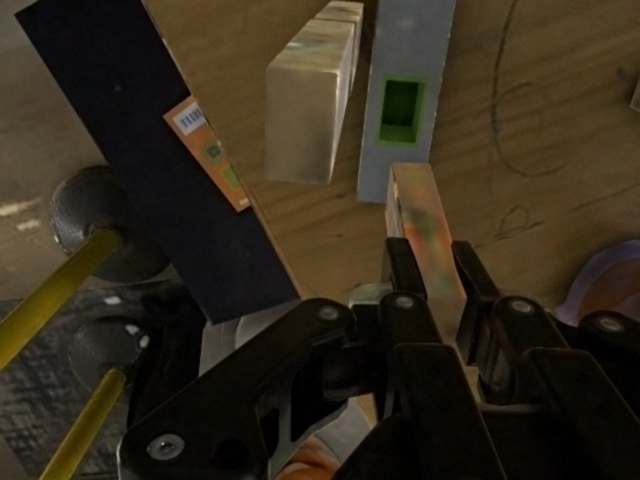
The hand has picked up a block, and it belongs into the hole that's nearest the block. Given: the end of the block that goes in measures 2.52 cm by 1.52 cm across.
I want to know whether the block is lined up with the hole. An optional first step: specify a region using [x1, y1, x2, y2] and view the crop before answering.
[210, 0, 570, 360]
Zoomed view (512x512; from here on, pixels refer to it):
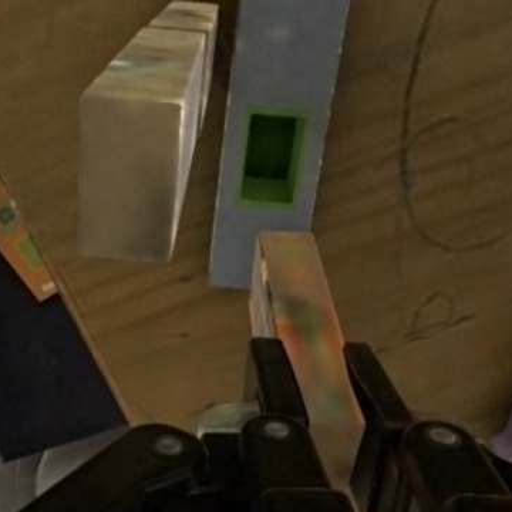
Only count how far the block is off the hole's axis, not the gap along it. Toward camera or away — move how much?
22 mm toward the camera.
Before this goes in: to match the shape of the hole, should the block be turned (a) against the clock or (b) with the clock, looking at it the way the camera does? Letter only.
b
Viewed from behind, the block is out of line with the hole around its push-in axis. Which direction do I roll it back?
Clockwise
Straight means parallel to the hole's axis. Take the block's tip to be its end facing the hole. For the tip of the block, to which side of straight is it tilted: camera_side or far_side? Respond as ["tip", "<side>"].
["tip", "camera_side"]
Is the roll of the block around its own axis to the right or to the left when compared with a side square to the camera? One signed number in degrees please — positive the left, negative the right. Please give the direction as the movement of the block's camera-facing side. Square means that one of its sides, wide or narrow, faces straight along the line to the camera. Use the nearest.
-15
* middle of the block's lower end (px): x=279, y=269
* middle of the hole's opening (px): x=272, y=159
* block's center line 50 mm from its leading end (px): x=301, y=387
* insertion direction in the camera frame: [0.09, -0.48, 0.87]
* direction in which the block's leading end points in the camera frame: [0.03, -0.61, 0.79]
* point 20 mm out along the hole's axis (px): x=275, y=178
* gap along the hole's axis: 32 mm
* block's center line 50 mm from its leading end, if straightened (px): x=291, y=359
